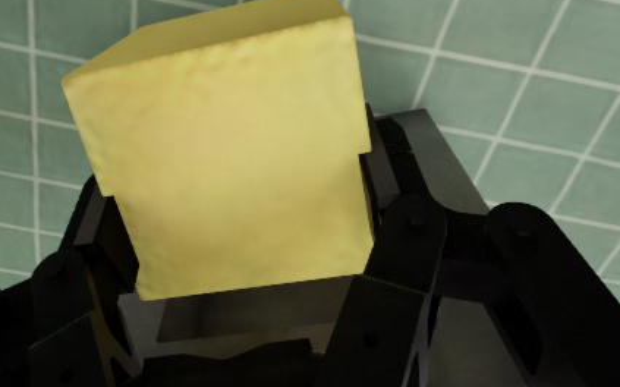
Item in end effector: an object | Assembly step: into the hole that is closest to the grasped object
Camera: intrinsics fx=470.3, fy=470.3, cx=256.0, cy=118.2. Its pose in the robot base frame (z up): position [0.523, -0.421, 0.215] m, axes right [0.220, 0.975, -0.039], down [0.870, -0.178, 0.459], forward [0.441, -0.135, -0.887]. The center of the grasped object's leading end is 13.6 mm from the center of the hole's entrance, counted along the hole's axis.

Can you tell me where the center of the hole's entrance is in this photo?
(272, 247)
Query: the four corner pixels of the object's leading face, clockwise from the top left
(186, 186), (356, 159), (390, 271), (140, 303)
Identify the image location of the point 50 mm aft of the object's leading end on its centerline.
(233, 85)
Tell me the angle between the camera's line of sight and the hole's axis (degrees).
49°
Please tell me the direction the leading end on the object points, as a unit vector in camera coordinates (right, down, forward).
[0.21, 0.91, 0.35]
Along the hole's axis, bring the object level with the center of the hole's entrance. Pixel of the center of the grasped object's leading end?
(273, 249)
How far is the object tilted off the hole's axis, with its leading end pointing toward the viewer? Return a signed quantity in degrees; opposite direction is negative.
6
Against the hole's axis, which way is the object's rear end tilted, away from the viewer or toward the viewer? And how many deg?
Away, 6°
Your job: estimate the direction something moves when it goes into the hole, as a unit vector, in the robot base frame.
[1.00, 0.00, 0.00]
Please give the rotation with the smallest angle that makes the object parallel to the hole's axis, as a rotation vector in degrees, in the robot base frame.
[0, 6, 0]
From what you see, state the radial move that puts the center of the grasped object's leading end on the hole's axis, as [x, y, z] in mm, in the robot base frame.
[0.0, -0.3, -0.7]
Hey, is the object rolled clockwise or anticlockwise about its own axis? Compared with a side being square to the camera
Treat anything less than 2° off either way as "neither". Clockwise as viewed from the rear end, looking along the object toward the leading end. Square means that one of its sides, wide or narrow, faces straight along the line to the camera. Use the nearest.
Clockwise
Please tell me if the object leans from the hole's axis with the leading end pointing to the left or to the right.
Left
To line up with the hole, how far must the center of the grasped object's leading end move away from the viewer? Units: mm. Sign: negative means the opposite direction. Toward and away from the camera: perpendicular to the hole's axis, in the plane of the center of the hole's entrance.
0.8
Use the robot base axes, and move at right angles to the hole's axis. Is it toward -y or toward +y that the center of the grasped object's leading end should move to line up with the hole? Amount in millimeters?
-y, 0.3 mm
